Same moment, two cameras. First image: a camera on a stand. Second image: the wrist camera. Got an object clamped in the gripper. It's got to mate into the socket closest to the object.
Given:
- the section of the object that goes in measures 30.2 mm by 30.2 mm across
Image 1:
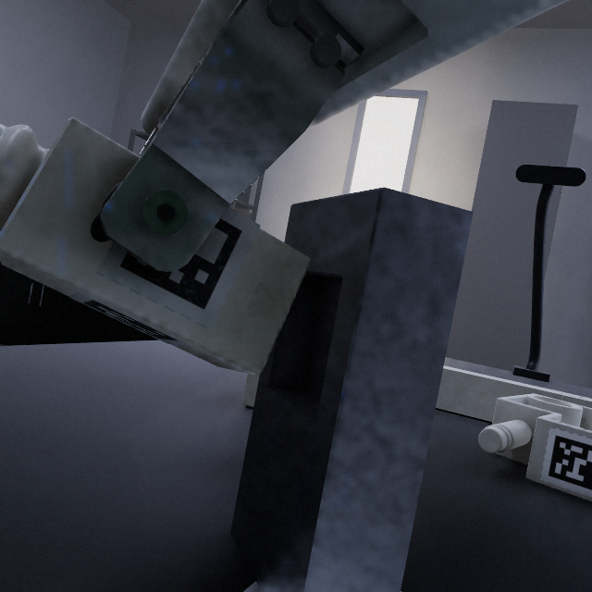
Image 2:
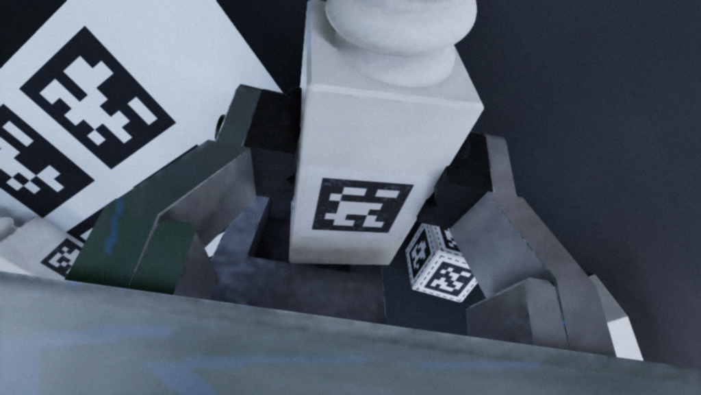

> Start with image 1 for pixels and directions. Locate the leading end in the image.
(263, 317)

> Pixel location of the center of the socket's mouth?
(301, 337)

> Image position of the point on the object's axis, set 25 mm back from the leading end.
(174, 270)

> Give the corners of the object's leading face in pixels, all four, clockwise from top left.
(264, 270), (313, 258), (261, 377), (219, 367)

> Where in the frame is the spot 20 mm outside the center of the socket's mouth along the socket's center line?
(222, 325)

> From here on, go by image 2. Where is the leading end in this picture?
(338, 222)

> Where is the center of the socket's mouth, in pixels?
(308, 229)

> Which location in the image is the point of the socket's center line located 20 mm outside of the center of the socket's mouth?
(317, 179)

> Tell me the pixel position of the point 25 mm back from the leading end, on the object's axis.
(353, 170)

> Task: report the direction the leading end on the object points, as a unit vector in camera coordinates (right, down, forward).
[-0.19, 0.60, 0.78]

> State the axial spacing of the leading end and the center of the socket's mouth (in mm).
7.5 mm

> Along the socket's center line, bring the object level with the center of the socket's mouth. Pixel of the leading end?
(334, 239)

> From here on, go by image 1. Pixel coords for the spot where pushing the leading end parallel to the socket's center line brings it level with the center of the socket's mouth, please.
(290, 321)

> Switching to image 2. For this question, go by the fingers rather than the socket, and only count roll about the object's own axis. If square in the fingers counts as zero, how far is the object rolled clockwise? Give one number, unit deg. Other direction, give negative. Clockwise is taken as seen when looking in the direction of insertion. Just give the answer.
-9

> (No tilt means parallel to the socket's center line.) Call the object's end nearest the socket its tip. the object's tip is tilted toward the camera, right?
no

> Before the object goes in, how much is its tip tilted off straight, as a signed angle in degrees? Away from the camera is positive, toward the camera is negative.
+18°

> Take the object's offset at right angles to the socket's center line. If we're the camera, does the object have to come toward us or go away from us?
away from us

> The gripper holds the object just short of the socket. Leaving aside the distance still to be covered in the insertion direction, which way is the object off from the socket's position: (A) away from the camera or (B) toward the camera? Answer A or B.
B

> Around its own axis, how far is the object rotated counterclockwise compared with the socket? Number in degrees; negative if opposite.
9

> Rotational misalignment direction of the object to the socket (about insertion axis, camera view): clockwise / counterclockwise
counterclockwise

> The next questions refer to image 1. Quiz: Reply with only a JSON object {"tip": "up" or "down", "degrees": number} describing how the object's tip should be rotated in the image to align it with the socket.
{"tip": "up", "degrees": 18}

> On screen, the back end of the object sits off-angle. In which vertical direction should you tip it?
Down

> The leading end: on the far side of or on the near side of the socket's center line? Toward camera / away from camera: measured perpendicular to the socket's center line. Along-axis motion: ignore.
Far side
